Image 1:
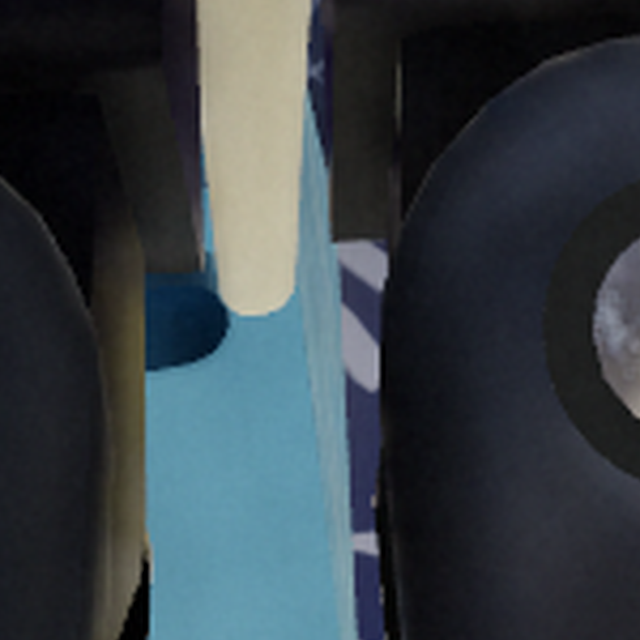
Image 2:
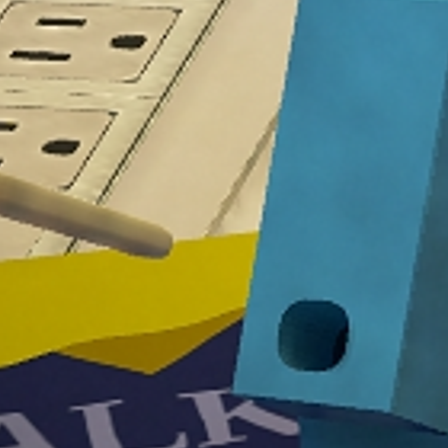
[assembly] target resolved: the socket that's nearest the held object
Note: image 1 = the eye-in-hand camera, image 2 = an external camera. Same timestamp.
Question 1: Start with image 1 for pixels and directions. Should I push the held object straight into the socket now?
Not yet. Move the held object 7 mm to the left and 4 mm toward the top of the picture. Then slide it straight in.
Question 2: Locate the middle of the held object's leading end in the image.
[257, 289]
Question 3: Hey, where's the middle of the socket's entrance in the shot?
[162, 307]
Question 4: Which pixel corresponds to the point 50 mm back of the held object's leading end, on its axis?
[249, 42]
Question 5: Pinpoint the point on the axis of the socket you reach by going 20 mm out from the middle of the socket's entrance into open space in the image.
[150, 242]
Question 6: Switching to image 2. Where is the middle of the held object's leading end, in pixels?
[160, 244]
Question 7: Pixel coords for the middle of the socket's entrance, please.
[313, 335]
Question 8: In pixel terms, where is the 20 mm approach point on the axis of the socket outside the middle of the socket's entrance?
[227, 304]
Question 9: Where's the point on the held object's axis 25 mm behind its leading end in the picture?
[42, 207]
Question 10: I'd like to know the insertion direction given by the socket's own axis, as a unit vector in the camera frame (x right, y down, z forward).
[0.44, 0.21, 0.87]
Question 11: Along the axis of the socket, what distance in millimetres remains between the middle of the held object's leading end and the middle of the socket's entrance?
26 mm
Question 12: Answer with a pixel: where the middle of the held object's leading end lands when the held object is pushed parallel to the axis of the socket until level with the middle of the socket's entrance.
[273, 286]
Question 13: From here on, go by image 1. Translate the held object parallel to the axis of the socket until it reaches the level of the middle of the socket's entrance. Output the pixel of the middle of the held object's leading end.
[261, 369]
